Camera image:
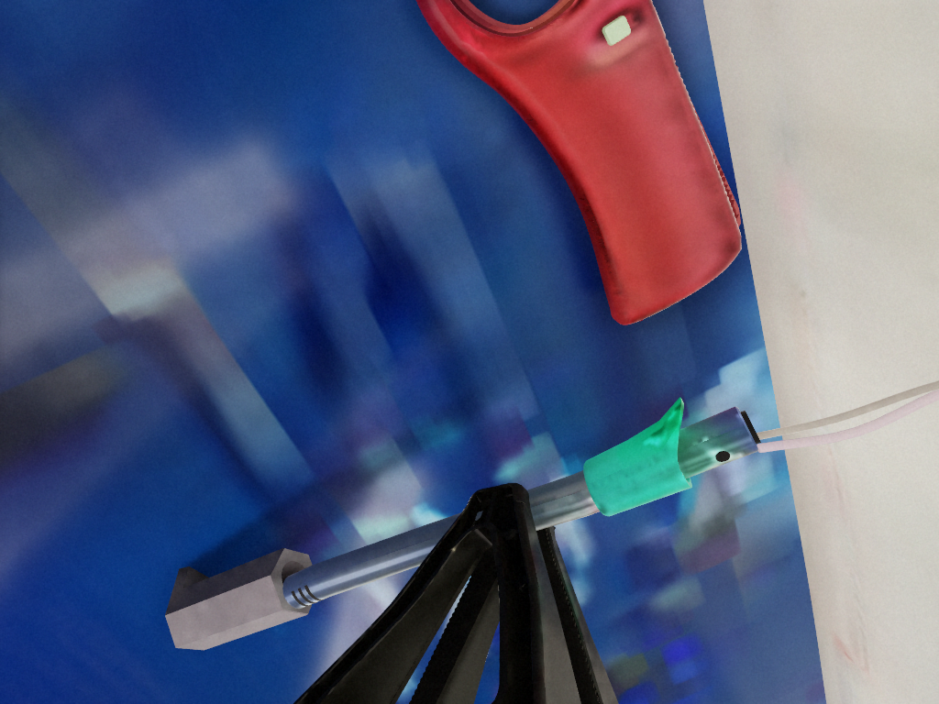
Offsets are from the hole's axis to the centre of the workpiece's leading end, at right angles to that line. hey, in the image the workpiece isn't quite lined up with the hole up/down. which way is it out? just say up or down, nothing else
down

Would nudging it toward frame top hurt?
No

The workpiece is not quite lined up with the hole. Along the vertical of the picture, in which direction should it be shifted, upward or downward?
Upward

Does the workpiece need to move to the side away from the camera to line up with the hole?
Yes

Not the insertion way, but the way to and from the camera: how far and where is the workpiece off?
4.4 mm too close to the camera

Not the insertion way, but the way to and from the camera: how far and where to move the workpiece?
4.4 mm farther from the camera
